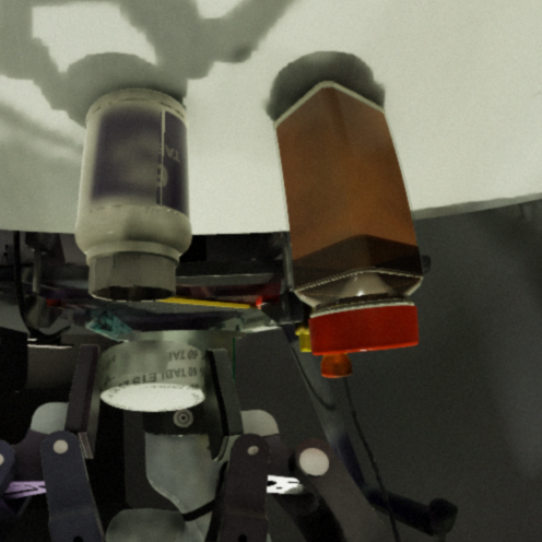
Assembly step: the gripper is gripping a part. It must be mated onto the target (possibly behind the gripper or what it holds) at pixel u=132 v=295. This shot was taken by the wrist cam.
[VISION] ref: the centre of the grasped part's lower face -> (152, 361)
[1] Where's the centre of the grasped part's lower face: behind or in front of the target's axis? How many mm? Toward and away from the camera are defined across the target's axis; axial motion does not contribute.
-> Can't tell exactly from this view: somewhere between 1 mm in front and 9 mm behind. I'd look again from closer, or from another side.
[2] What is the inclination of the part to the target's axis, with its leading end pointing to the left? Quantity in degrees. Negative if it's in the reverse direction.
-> -1
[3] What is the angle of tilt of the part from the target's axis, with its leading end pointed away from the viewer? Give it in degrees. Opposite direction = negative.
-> 22
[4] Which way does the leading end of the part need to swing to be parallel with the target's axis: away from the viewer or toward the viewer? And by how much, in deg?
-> 22 degrees toward
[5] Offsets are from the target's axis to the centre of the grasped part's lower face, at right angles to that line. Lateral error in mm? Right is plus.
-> 8 mm
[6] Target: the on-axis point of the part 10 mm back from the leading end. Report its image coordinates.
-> (153, 386)
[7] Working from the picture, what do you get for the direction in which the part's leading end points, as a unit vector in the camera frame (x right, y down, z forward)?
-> [-0.03, -0.81, 0.59]
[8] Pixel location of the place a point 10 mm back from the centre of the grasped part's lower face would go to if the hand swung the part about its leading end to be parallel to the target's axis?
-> (153, 387)
